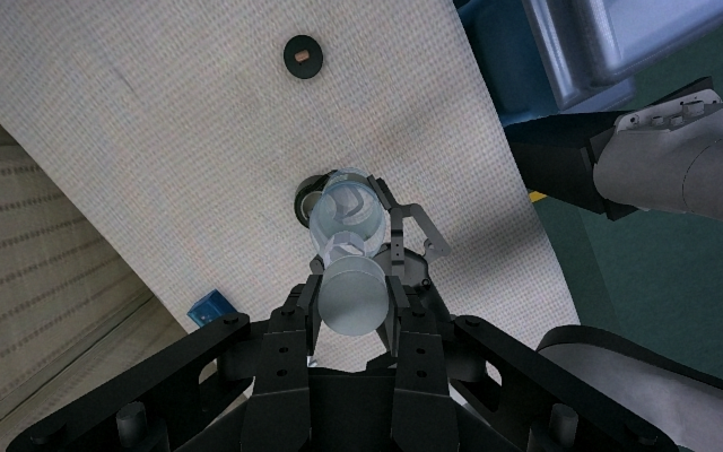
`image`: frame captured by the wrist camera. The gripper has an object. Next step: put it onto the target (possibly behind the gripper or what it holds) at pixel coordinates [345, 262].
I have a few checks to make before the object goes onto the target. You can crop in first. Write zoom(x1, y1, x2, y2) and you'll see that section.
zoom(290, 210, 430, 350)
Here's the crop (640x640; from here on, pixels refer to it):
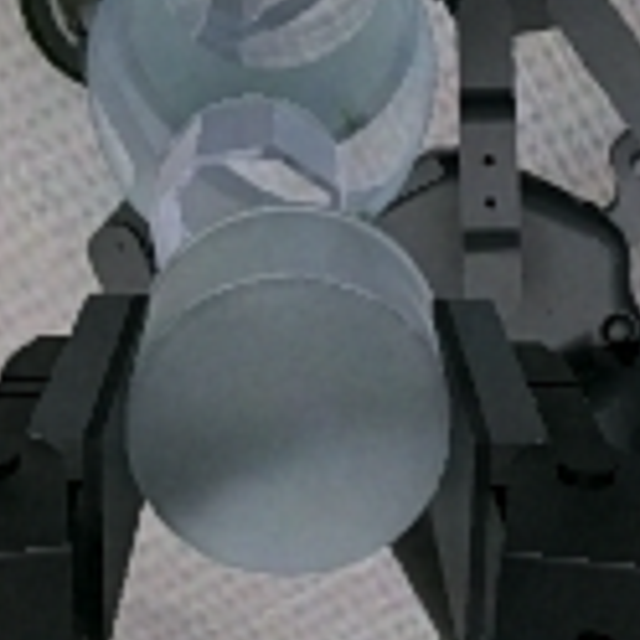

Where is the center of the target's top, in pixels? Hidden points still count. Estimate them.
x=250, y=239

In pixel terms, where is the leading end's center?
x=289, y=346

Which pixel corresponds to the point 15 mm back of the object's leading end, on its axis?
x=288, y=403

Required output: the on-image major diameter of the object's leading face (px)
304

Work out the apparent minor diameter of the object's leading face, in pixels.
285

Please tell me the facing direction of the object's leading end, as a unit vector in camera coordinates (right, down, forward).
[-0.02, -0.19, 0.98]

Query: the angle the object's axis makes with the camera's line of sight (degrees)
22

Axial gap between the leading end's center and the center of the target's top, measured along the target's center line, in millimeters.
28 mm

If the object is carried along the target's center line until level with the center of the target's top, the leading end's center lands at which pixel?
x=291, y=239

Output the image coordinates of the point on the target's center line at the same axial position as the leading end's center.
x=241, y=347

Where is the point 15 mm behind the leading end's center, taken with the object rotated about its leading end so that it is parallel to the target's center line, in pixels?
x=288, y=420

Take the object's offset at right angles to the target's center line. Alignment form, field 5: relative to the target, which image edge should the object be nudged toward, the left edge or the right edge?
Left edge

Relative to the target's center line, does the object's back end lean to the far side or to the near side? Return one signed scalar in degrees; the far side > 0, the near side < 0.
-7
